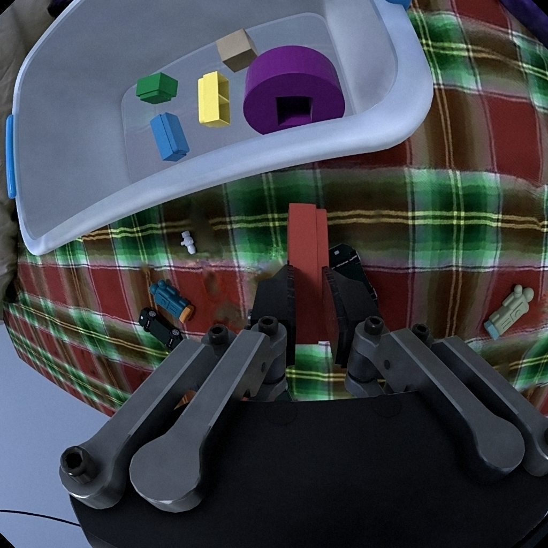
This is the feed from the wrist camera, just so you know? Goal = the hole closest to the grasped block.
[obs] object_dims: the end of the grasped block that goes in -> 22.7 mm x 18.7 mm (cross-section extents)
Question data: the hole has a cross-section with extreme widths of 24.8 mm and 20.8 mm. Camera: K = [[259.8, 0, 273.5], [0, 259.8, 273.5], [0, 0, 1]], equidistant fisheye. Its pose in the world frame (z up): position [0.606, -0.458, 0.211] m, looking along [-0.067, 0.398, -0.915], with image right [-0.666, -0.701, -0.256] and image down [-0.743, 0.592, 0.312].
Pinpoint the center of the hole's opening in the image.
(294, 111)

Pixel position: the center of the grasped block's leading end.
(305, 213)

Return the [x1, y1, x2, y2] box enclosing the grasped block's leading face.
[287, 203, 325, 221]

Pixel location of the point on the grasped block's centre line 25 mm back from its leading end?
(306, 258)

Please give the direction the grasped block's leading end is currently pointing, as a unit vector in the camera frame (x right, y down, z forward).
[0.02, -0.98, 0.19]

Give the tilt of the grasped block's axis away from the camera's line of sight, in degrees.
65

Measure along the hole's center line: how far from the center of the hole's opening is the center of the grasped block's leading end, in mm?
60.9 mm

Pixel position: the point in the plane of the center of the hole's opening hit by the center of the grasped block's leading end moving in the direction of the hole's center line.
(298, 127)

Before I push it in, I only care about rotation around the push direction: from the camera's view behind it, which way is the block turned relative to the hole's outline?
Clockwise

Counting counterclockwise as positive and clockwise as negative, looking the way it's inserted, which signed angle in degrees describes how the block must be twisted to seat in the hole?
4°

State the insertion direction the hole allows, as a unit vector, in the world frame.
[0.73, -0.50, -0.46]

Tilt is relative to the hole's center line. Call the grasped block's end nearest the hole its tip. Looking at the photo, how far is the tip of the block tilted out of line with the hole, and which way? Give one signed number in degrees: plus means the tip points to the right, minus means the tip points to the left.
2°

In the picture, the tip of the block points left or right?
right

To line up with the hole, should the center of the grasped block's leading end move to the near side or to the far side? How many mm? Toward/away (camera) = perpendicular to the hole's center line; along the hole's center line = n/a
15.4 mm to the near side

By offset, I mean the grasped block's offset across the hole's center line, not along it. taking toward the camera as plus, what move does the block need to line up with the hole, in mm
+15.4 mm

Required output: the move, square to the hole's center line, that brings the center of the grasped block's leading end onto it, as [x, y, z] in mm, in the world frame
[5.4, -4.8, 13.7]

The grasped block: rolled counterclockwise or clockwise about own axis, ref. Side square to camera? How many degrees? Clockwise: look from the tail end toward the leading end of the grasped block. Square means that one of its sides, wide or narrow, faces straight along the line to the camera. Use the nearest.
7° clockwise

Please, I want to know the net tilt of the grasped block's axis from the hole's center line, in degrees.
2
